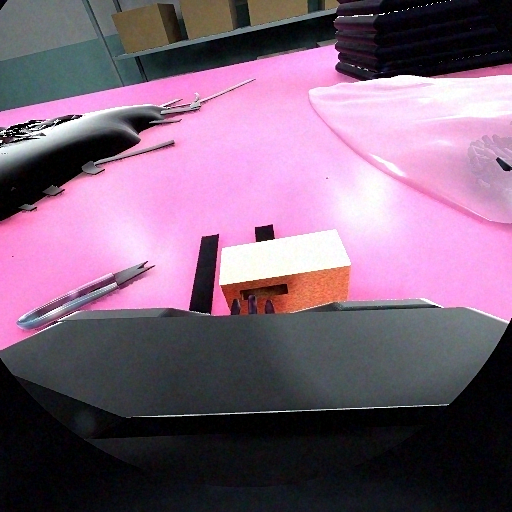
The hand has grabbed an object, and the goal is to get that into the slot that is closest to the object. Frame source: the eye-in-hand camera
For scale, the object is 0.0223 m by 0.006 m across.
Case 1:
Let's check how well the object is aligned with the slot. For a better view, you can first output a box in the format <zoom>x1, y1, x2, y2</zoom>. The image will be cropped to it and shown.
<zoom>210, 230, 330, 350</zoom>
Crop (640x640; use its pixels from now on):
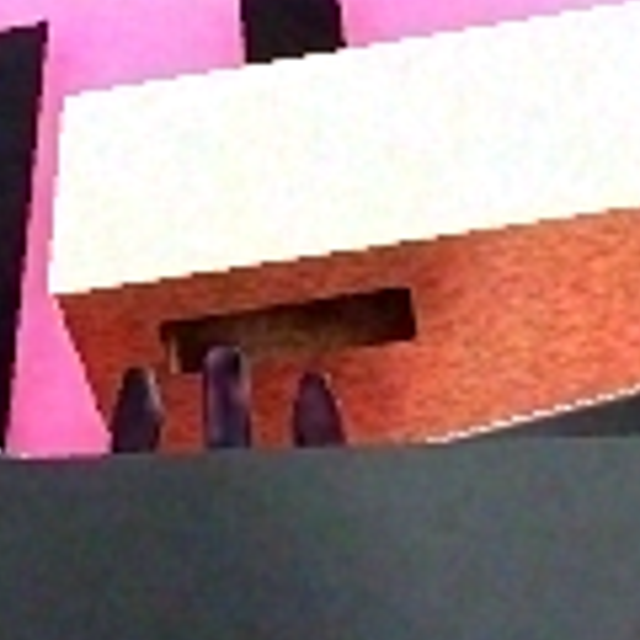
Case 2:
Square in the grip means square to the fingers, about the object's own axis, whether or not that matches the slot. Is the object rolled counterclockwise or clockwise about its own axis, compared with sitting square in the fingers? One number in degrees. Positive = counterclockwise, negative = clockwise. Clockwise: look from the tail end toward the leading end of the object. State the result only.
-6
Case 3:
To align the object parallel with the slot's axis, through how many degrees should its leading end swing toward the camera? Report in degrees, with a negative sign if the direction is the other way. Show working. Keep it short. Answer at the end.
If it were straight, the object would be seen about 50° from end-on
It's seen about 51° from end-on
Its tail end leans 51 - 50 = 1° away from the camera, so its leading end points toward the camera
Answer: -1
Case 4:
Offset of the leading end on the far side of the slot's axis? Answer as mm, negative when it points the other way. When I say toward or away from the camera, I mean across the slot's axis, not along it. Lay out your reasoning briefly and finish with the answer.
Leading end at [225, 357], slot at [288, 331]
Gap along the axis ≈ 2.9 mm
Pushed straight in, it lands at [224, 333]
Its miss has a component of 2.0 px toward the camera
Scale that way ≈ 6.83 px/mm
Offset = 2.0 / 6.83 = 0.3 mm
Answer: -0.3
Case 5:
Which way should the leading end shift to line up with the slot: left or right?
right
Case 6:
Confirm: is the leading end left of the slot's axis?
yes
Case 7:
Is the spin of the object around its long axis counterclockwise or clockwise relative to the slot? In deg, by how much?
clockwise, 15°
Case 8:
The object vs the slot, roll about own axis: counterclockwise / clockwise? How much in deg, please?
clockwise, 15°
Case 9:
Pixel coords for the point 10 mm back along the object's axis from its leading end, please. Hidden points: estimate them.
[228, 445]
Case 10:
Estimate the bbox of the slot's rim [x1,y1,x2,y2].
[155, 285, 417, 375]
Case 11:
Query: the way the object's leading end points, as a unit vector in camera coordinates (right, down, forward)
[-0.04, -0.68, 0.74]
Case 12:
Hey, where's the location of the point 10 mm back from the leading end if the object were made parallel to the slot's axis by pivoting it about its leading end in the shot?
[228, 443]
